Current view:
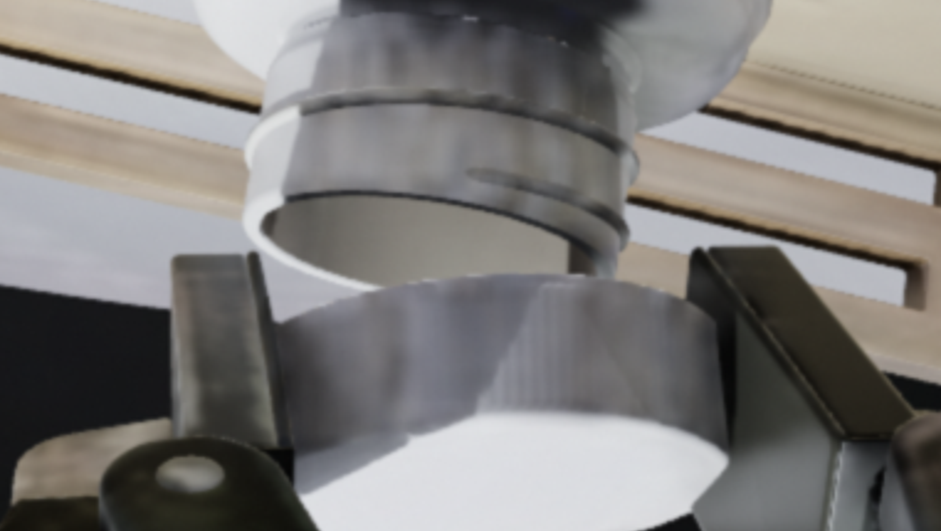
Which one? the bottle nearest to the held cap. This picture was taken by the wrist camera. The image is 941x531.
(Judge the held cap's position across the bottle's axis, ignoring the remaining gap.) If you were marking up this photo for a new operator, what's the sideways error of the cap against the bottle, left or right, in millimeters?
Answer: Right, 5.5 mm
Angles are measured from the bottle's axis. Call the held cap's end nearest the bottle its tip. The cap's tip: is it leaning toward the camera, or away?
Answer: away
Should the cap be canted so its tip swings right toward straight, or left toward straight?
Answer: Right
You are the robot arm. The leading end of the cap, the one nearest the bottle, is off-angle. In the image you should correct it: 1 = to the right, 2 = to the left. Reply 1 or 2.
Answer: 1
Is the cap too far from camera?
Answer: No
